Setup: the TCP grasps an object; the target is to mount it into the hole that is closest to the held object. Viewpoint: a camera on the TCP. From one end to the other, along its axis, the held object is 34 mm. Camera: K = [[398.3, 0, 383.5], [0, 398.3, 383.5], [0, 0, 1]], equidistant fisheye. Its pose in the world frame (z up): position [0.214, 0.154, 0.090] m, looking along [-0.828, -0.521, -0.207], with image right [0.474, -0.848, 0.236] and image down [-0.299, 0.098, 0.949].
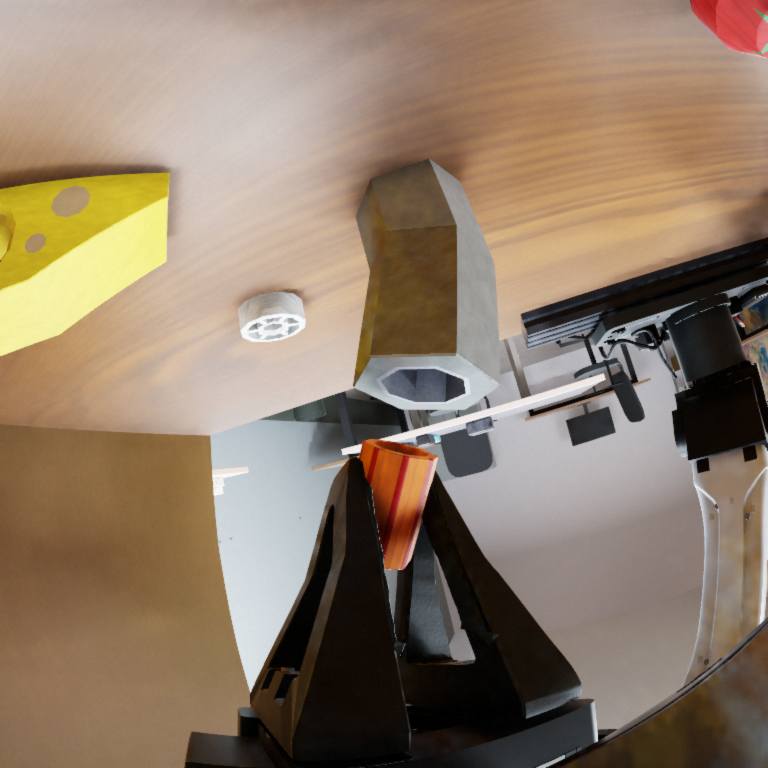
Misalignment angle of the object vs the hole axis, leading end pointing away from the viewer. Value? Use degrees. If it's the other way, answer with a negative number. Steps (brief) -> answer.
If it were straight, the object would be seen about 76° from end-on
It's seen about 99° from end-on
Its tail end leans 99 - 76 = 23° away from the viewer, so its leading end points toward the viewer
=> -23

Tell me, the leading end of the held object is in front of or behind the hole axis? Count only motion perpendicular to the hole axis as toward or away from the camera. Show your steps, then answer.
Leading end at (401, 448), hole at (424, 387)
Gap along the axis ≈ 15.4 mm
Pushed straight in, it lands at (405, 399)
Its miss has a component of 13.5 px away from the viewer
Scale that way ≈ 1.31 px/mm
Offset = 13.5 / 1.31 = 10.3 mm
=> Behind

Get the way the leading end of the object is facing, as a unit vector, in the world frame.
[0.40, -0.28, -0.87]

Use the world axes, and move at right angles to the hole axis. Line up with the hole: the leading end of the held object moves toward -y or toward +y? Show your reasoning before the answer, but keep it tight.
Move to the right ≈ 5.1 mm, along [0.51, -0.80, 0.32]
Move away from the viewer ≈ -10.3 mm, along [-0.86, -0.47, 0.20]
y: 5.1 × -0.8 + -10.3 × -0.47 = 0.8 mm
=> +y

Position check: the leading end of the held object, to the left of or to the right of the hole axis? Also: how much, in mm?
5.1 mm left

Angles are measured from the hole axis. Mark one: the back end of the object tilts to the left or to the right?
left

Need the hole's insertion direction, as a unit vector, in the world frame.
[-0.01, -0.38, -0.92]

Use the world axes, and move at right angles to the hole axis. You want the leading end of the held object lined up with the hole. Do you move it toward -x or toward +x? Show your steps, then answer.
Move to the right ≈ 5.1 mm, along [0.51, -0.80, 0.32]
Move away from the viewer ≈ -10.3 mm, along [-0.86, -0.47, 0.20]
x: 5.1 × 0.51 + -10.3 × -0.86 = 11.5 mm
=> +x
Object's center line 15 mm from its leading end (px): (389, 497)
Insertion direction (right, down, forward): [0.10, -0.91, 0.40]
